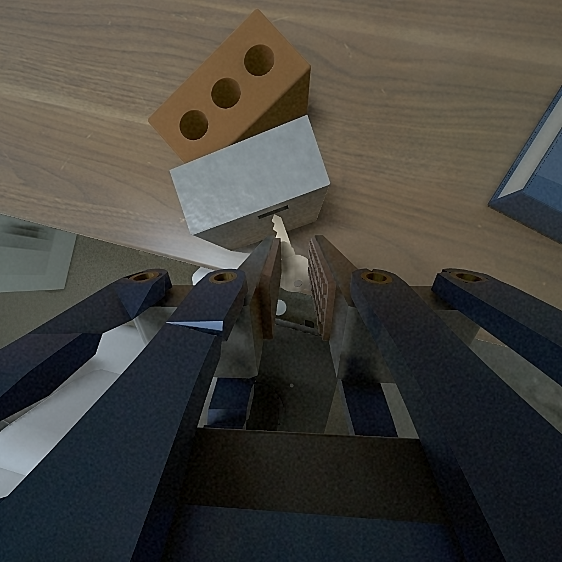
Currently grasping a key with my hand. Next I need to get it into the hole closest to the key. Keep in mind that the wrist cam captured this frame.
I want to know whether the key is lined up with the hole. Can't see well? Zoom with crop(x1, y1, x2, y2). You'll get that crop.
crop(220, 180, 370, 330)
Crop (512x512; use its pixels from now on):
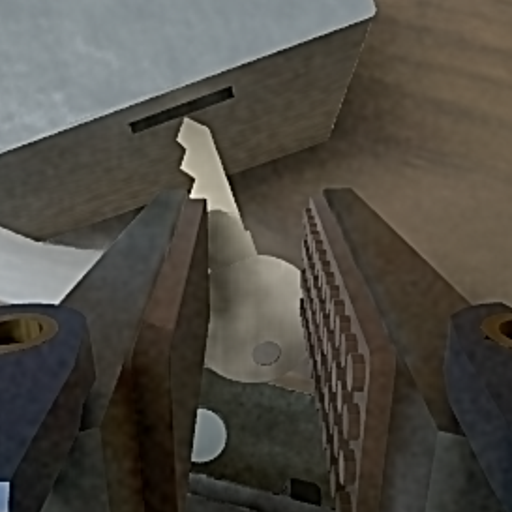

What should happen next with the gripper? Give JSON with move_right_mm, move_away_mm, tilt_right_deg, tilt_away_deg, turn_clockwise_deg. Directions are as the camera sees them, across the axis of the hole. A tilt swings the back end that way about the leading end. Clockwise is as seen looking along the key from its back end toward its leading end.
{"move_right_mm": -0.4, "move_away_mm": 0.0, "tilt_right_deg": 0, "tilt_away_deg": -2, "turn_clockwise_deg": -1}
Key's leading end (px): (186, 118)
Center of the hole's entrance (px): (181, 110)
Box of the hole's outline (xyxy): [126, 84, 234, 134]
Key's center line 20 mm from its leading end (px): (224, 233)
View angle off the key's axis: 72 degrees
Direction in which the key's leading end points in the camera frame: [-0.32, -0.95, -0.02]
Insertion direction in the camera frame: [-0.32, -0.95, 0.01]
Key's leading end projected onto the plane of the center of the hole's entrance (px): (183, 109)
